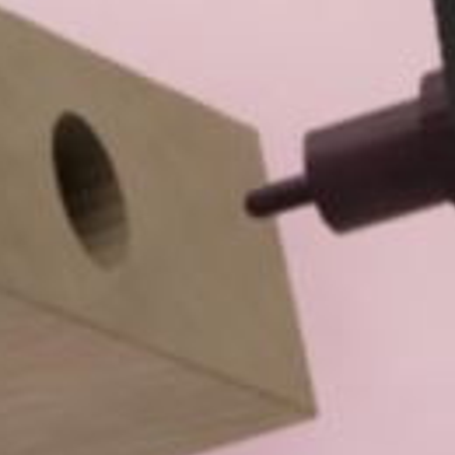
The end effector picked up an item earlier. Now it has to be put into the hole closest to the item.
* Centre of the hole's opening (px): (91, 193)
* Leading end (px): (244, 207)
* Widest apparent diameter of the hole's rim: 172 px
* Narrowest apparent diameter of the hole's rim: 60 px
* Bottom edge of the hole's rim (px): (117, 275)
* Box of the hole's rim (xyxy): [52, 111, 129, 275]
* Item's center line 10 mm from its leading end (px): (359, 172)
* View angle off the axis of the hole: 70°
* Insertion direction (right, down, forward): [-0.88, 0.30, 0.36]
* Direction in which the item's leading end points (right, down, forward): [-0.88, 0.29, 0.36]
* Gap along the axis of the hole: 10.5 mm
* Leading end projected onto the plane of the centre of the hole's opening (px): (126, 245)
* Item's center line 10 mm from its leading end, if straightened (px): (359, 171)
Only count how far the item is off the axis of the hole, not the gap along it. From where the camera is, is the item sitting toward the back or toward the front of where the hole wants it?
back
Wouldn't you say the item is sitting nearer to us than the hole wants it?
No
